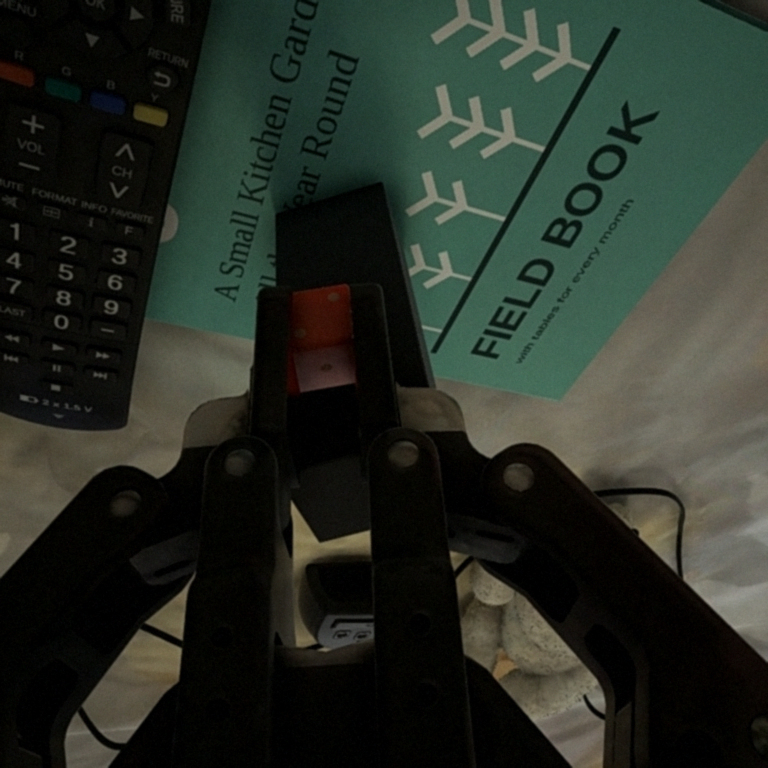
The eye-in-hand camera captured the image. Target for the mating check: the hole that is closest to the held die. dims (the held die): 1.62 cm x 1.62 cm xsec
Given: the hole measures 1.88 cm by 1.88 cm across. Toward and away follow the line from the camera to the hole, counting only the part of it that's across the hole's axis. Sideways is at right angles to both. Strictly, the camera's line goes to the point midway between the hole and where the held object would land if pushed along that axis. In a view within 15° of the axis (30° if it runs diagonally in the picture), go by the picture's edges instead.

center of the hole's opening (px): (339, 391)
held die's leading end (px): (323, 362)
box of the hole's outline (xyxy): [301, 354, 381, 431]
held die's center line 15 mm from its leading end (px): (317, 318)
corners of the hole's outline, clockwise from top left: (301, 375), (373, 354), (381, 410), (303, 431)
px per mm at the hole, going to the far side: 2.9
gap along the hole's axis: 10.4 mm
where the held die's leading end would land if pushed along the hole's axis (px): (338, 391)
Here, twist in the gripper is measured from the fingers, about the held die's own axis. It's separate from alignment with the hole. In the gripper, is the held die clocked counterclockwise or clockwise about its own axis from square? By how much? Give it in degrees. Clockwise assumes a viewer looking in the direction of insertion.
counterclockwise, 8°
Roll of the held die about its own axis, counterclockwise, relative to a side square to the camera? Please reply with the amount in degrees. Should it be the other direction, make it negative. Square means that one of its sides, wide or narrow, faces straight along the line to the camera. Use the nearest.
3
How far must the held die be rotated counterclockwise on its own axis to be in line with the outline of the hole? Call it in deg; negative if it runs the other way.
-4
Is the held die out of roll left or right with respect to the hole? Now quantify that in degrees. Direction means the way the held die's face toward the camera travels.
right, 4°
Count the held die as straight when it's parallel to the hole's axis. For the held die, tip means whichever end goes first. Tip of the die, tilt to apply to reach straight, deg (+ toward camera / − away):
12°
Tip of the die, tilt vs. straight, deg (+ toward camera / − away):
-12°
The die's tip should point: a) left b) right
b
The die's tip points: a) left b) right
a
